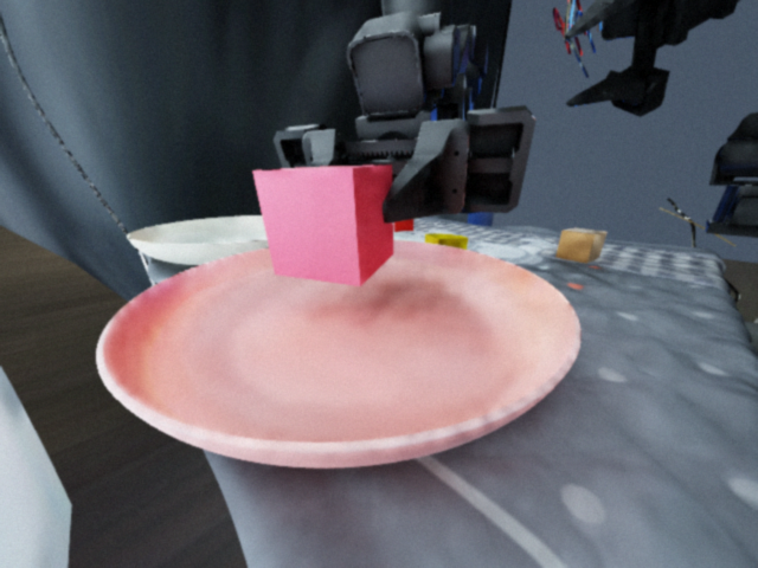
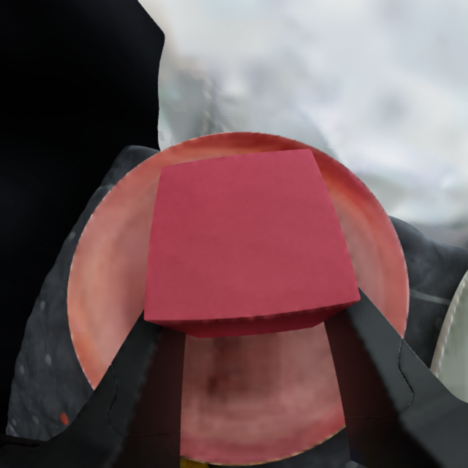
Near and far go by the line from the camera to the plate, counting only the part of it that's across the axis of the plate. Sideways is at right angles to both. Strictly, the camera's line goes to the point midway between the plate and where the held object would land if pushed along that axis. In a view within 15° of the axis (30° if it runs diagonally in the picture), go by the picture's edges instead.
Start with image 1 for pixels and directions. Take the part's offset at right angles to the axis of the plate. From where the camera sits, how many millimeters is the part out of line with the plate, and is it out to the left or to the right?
8.6 mm, to the left
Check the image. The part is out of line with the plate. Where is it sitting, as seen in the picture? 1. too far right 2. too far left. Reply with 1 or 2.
2
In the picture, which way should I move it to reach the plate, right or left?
right
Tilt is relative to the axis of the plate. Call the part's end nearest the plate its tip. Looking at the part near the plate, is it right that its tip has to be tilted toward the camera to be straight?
Yes
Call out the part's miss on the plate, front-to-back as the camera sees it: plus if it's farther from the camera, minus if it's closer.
+12.7 mm
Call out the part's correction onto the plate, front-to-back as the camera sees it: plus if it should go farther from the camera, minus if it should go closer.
-12.7 mm
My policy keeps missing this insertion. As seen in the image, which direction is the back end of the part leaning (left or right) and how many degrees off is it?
Left, 2 degrees
